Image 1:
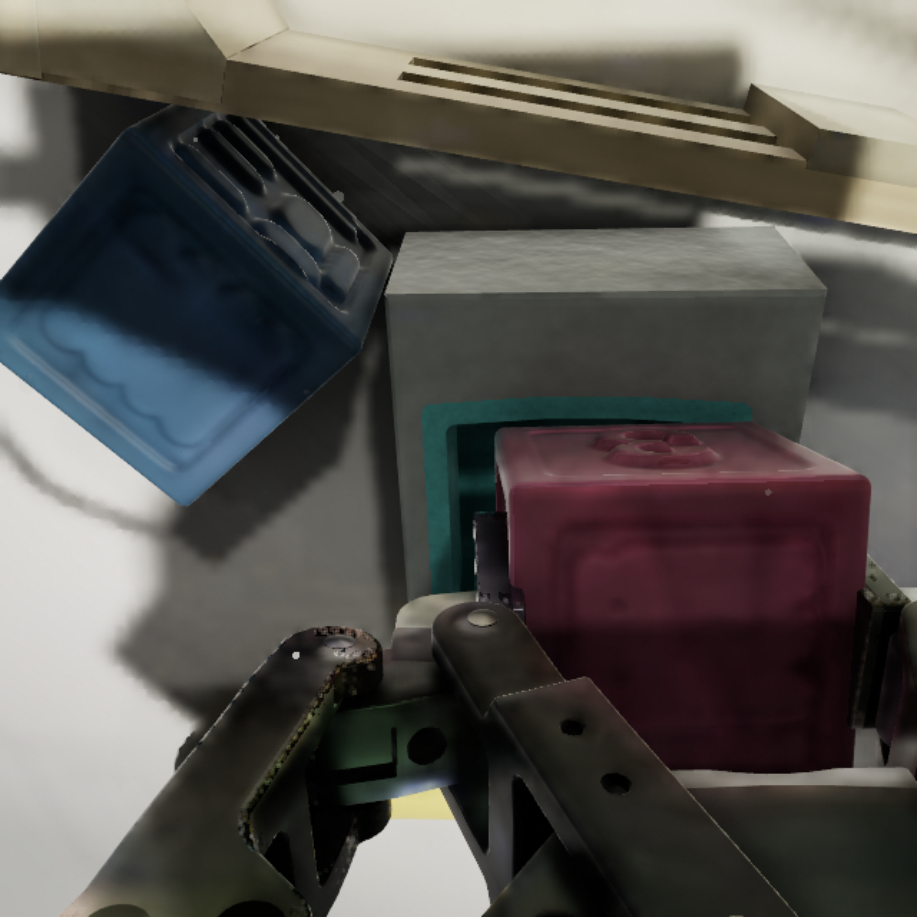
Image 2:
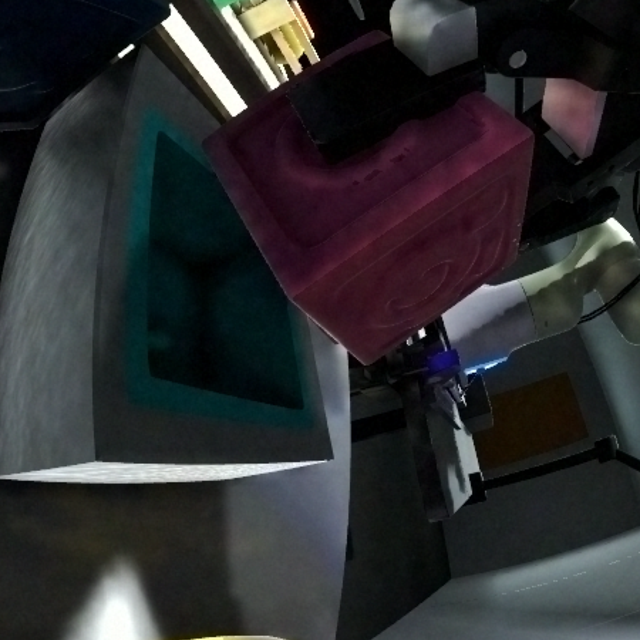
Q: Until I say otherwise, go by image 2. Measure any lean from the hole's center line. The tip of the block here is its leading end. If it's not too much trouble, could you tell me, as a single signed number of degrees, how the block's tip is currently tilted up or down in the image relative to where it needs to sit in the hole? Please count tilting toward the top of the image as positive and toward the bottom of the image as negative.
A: -14.0°
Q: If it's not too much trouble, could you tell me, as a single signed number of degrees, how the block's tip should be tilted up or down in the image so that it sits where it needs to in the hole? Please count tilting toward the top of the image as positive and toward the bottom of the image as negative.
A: +14.0°
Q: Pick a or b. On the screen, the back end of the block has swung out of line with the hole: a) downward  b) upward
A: b
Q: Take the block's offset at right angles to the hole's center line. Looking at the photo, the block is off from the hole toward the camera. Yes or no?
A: No
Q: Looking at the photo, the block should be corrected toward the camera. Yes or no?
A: Yes
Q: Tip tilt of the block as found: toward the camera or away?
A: As found, the tip is tilted 14.1° toward the camera.
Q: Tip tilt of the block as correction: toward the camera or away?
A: As correction, the tip should be tilted 14.1° away from the camera.
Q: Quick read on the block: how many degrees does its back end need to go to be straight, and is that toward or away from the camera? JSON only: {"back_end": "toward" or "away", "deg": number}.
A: {"back_end": "toward", "deg": 14.1}
